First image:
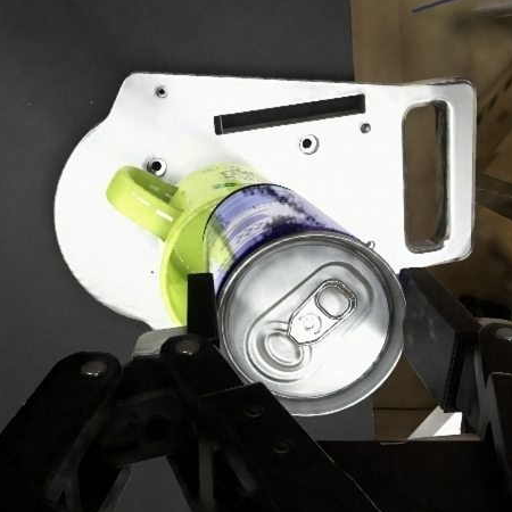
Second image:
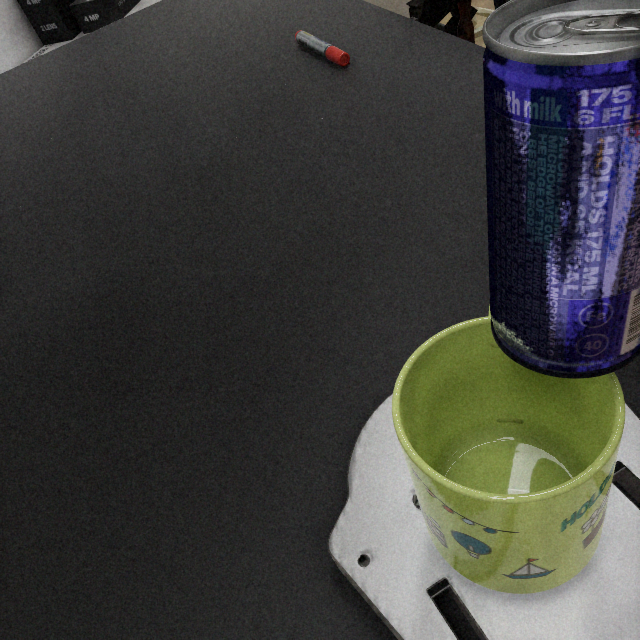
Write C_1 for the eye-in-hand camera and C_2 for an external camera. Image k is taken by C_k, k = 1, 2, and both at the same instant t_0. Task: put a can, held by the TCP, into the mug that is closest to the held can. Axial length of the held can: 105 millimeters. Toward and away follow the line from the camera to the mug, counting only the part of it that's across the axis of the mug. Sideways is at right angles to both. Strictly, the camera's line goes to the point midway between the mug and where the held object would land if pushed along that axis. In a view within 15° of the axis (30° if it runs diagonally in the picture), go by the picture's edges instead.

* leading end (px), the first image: (262, 243)
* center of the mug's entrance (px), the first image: (247, 279)
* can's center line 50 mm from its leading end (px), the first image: (280, 274)
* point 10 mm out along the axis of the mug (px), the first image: (251, 286)
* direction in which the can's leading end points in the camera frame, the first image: [-0.02, -0.26, 0.97]
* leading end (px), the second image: (566, 323)
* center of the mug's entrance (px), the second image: (501, 396)
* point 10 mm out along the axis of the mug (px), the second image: (500, 381)
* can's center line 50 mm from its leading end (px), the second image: (577, 203)
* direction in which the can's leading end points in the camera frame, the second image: [0.21, 0.73, 0.66]
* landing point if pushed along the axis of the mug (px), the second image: (564, 371)
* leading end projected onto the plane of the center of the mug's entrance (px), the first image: (251, 226)
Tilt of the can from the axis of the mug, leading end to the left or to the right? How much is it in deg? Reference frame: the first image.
right, 1 degree
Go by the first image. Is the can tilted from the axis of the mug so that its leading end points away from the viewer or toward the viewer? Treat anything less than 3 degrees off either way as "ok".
away
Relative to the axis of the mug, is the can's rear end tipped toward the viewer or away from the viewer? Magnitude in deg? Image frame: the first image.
toward, 5 degrees
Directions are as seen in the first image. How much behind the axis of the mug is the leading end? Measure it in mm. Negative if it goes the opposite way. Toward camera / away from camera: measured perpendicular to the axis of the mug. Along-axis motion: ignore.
-22.5
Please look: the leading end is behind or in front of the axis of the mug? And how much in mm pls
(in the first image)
in front, 22.5 mm
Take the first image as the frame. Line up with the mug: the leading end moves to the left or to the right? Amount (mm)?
left, 13.5 mm
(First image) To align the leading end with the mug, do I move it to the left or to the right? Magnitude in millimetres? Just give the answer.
left, 13.5 mm
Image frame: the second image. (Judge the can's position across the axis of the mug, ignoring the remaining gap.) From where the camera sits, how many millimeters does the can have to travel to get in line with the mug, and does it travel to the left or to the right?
22.9 mm, to the left
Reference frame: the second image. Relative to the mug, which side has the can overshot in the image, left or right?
Right
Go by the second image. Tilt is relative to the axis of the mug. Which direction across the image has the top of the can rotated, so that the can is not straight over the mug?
Right
